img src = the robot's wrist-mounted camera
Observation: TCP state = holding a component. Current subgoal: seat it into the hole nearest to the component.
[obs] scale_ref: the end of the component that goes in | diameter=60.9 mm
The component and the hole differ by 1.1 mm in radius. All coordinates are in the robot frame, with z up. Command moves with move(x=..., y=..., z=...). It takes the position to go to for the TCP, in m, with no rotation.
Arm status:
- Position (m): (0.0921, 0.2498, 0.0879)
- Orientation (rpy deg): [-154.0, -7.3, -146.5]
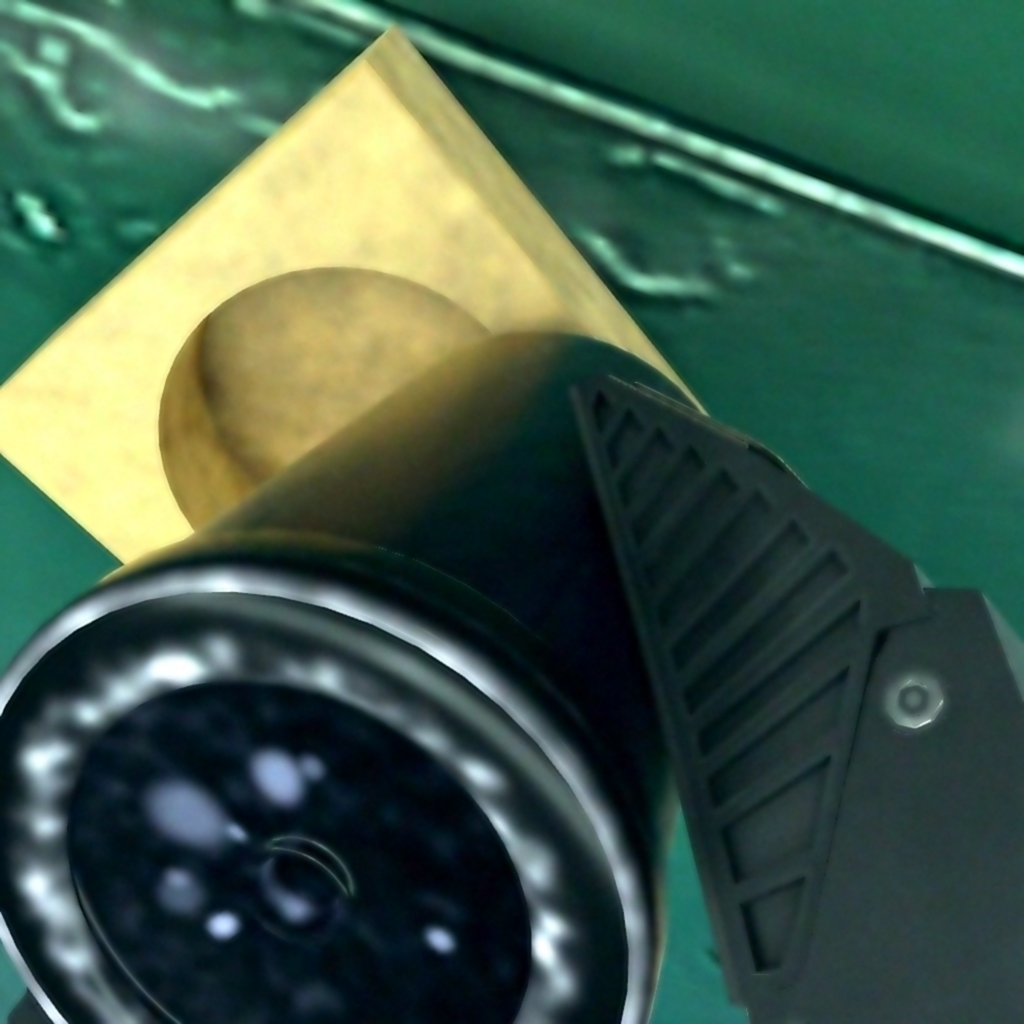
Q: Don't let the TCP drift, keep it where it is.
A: move(x=0.0921, y=0.2498, z=0.0879)
